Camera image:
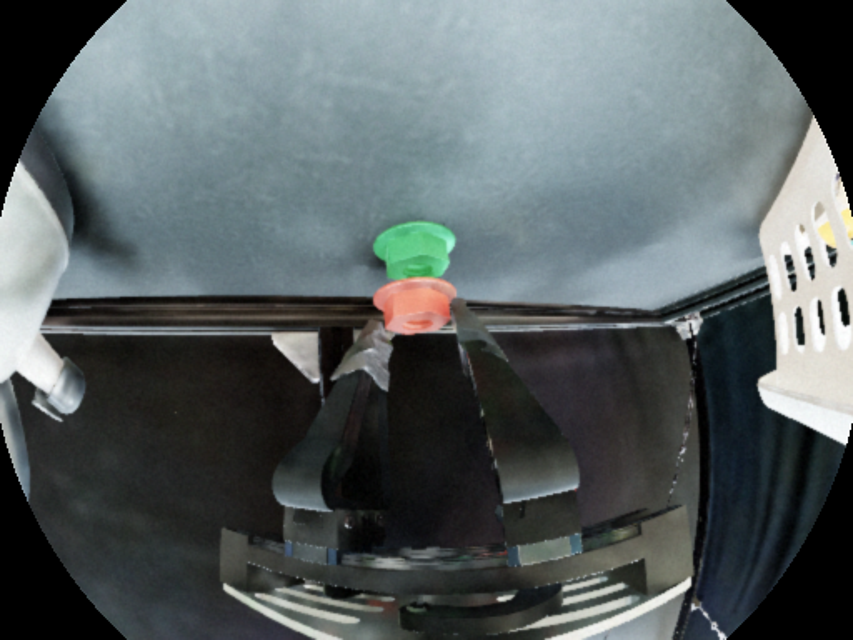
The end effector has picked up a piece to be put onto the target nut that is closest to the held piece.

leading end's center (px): (414,295)
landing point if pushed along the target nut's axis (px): (412,277)
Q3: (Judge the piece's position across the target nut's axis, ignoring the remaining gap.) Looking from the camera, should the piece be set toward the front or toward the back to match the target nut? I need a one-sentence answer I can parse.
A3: It should be set toward the front.
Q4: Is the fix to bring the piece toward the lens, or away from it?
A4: Toward the lens, 6 mm.
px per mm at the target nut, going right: 2.5
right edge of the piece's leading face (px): (455,291)
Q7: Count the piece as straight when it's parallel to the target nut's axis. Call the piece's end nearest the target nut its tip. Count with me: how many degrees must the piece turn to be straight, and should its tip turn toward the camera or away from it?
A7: 5 degrees, toward the camera.
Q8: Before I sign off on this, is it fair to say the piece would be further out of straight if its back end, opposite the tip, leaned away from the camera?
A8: No
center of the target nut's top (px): (417,270)
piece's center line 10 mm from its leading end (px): (416,318)
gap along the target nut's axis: 8 mm
